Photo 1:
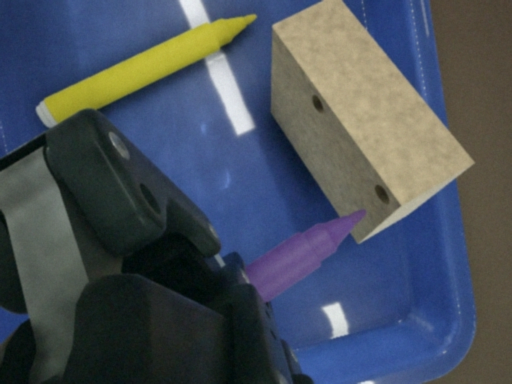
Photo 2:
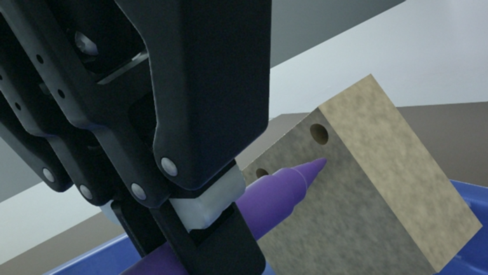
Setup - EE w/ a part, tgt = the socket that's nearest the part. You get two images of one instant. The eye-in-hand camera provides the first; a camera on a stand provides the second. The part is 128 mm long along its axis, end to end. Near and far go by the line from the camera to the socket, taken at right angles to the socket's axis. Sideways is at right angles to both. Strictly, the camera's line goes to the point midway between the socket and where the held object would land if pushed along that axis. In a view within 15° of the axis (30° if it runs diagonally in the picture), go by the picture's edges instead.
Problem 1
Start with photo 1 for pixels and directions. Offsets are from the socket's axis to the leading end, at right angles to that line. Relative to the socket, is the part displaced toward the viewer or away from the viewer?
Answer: Away from the viewer

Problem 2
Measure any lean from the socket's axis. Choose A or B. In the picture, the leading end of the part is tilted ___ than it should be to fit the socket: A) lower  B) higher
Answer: B

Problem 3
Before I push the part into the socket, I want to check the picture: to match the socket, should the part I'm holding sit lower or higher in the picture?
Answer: higher
